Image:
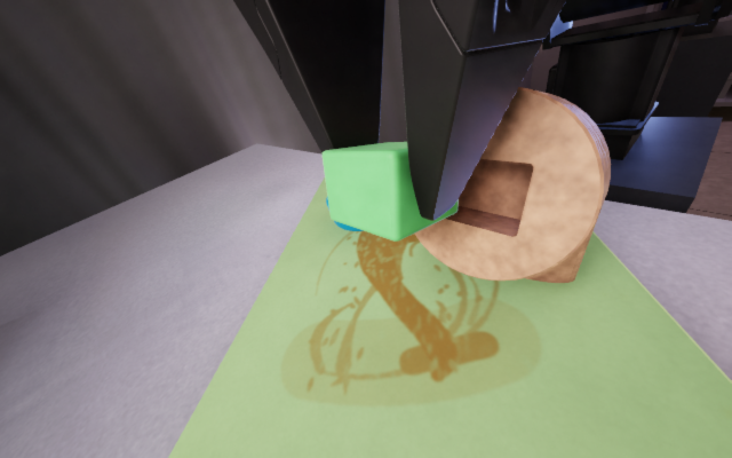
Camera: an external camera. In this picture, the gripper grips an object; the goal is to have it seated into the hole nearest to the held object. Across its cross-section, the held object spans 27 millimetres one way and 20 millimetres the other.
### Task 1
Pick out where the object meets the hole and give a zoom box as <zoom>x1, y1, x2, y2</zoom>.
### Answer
<zoom>260, 0, 580, 320</zoom>
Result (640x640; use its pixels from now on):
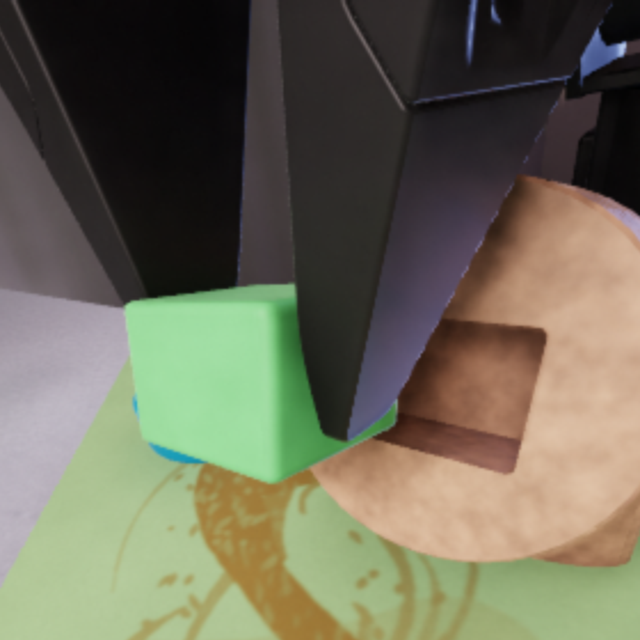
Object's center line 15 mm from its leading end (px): (256, 368)
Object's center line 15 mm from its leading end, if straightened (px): (260, 367)
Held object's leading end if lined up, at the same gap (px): (403, 400)
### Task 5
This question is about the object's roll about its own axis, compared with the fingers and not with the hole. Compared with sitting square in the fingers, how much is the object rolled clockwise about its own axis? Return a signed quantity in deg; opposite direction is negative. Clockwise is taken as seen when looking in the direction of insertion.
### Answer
-6
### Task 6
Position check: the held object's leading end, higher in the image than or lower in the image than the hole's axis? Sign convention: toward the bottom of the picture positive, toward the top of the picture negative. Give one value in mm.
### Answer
-11
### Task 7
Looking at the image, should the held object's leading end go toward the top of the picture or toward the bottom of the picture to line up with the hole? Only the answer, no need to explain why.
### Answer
Down
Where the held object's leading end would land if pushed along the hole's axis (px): (350, 342)
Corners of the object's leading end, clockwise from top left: (256, 284), (408, 279), (399, 427), (261, 400)
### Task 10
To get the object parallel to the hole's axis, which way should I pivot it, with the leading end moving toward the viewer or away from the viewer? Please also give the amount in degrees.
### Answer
Away, 3 degrees
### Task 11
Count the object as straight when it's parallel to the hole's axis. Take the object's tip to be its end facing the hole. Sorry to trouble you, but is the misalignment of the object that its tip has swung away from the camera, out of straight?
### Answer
No
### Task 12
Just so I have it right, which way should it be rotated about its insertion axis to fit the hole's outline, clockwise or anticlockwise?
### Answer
Clockwise
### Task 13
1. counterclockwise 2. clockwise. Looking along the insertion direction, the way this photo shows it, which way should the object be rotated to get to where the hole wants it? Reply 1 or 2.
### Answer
2
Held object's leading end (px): (322, 350)
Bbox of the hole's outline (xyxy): [343, 310, 549, 476]
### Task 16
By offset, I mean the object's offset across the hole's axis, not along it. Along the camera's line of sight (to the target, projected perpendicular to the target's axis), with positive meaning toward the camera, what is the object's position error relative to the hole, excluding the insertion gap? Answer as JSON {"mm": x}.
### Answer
{"mm": -10}
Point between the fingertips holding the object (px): (280, 397)
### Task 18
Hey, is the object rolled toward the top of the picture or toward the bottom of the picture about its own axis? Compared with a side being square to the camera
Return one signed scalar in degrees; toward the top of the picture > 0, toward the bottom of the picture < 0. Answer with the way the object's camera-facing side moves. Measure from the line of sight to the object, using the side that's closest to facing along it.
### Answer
-16
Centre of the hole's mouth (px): (428, 388)
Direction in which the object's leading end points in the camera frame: [0.74, -0.29, 0.60]
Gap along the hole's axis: 8 mm
